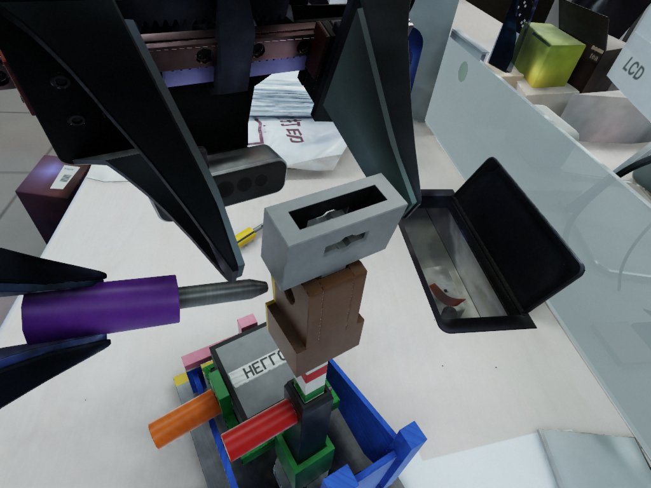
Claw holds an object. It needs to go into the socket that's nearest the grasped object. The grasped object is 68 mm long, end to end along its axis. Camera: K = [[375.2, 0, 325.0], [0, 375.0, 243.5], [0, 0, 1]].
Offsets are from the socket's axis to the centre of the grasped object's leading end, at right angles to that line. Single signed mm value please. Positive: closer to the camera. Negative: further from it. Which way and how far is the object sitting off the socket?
2.9
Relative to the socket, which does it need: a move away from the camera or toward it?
away
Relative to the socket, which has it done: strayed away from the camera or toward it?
toward
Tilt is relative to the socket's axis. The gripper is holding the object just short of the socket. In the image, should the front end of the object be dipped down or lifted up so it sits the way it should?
up
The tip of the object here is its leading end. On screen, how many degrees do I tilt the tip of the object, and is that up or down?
14°, up
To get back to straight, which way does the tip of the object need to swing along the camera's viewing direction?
Toward the camera
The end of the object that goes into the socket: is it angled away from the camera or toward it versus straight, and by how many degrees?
Away from the camera, 4°
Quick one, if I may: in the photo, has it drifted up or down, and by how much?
Up, 5.4 mm
